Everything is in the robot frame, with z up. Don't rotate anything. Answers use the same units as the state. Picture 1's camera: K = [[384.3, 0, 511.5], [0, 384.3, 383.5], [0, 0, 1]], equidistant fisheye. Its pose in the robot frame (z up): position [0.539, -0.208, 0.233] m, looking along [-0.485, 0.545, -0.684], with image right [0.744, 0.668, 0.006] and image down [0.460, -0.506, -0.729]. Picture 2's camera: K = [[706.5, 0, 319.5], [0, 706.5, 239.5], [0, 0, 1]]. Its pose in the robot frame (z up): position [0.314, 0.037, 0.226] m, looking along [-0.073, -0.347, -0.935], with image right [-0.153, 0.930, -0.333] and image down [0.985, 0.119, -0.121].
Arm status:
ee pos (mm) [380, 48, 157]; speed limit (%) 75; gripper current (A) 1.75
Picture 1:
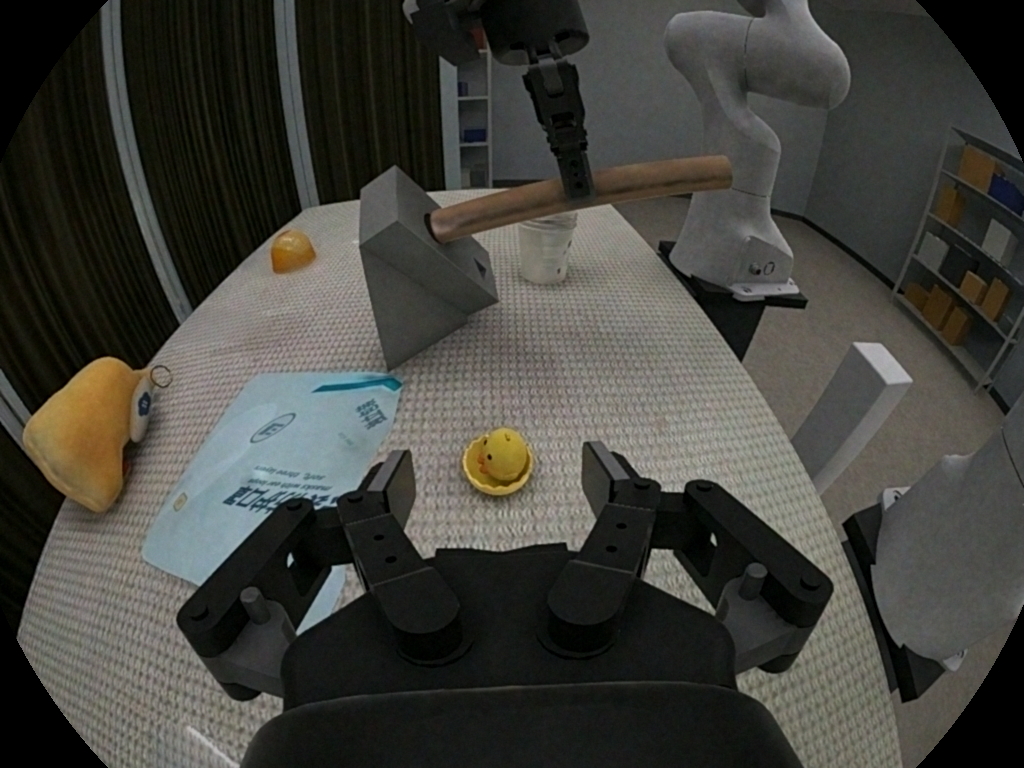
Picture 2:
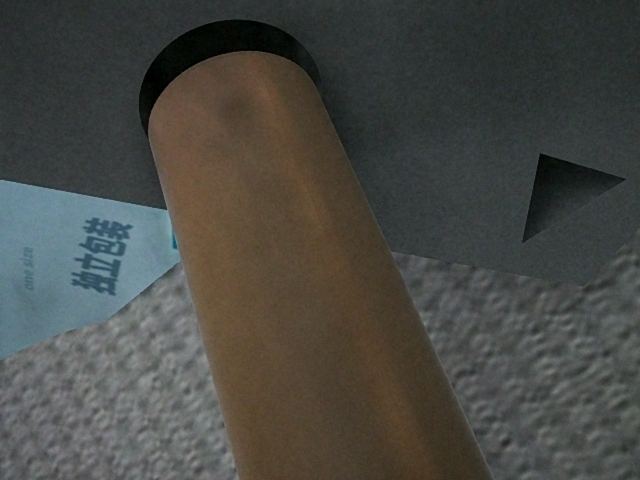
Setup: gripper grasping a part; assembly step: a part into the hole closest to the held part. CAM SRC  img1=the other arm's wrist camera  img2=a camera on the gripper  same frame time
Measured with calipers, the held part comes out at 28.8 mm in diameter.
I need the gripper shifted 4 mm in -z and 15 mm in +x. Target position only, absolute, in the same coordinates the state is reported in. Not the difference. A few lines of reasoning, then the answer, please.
Now at [380, 48, 157]
Move by [15, 0, -4]
x: 380 + 15 = 395
y: 48 + 0 = 48
z: 157 - 4 = 153
Answer: [395, 48, 153]
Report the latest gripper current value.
1.75 A
